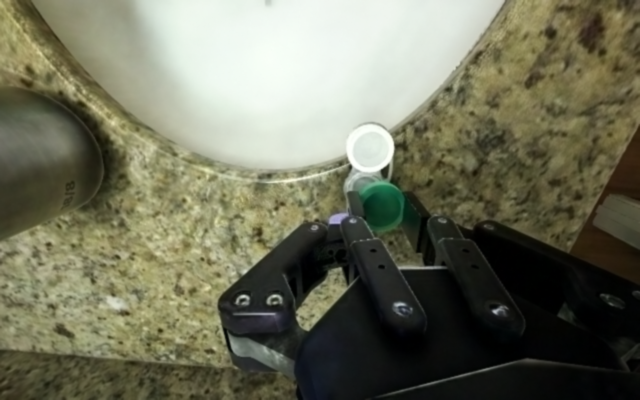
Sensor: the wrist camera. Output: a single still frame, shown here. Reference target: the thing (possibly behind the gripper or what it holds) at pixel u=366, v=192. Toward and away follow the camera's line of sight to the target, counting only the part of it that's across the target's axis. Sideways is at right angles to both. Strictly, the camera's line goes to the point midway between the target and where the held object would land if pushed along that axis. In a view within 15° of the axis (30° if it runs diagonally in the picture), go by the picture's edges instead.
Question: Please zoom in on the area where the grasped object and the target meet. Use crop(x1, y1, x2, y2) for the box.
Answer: crop(320, 150, 420, 250)
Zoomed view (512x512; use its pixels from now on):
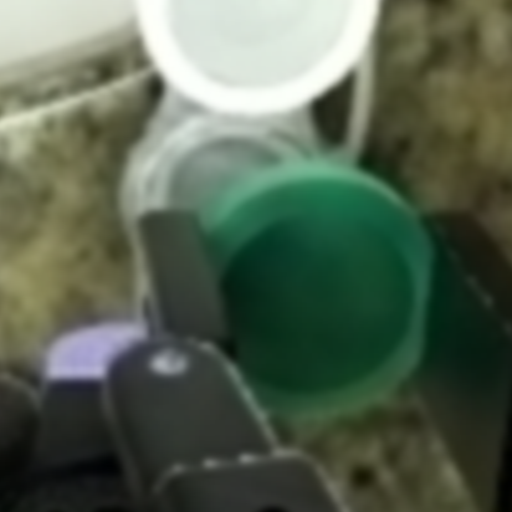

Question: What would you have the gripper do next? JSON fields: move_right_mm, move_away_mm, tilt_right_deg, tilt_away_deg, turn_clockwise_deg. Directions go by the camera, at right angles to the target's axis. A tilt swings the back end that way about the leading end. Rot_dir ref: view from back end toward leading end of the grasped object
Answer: {"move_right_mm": -4.9, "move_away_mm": -2.5, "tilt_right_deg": -1, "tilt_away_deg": 2, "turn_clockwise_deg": 0}

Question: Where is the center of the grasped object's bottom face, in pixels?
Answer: (300, 277)

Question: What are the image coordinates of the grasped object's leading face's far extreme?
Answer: (339, 379)

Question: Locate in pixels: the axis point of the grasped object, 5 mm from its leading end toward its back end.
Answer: (308, 292)

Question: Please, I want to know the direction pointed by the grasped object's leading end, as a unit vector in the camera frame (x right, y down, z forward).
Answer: [0.03, -0.35, 0.94]

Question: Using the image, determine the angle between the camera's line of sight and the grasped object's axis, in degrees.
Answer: 24.1 degrees

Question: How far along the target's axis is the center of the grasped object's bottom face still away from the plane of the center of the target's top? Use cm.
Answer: 1.94 cm

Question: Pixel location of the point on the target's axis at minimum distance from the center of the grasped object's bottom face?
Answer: (256, 274)

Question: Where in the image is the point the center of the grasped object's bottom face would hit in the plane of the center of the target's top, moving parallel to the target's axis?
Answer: (276, 219)
